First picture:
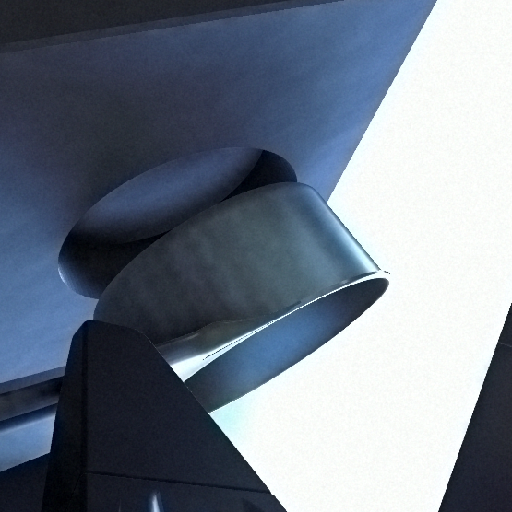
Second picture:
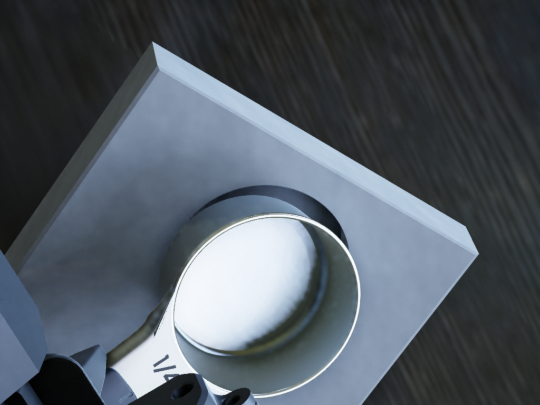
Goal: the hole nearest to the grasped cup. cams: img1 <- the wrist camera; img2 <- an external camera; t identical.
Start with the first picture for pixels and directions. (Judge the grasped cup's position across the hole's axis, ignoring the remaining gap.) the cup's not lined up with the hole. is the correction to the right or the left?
to the left

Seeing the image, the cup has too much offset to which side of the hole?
The right

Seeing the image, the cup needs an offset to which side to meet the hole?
The left

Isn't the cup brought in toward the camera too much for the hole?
Yes

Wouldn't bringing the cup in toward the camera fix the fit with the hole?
No

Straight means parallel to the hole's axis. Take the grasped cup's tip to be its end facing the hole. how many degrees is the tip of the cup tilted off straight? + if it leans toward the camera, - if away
+8.4°

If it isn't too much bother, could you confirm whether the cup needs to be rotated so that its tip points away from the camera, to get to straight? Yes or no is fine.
Yes

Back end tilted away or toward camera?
away

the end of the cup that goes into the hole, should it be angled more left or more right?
right

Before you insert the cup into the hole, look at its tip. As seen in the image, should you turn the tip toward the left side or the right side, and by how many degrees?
The right side, 7.0 degrees

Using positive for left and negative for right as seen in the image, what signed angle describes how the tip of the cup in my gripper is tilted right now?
7.0°
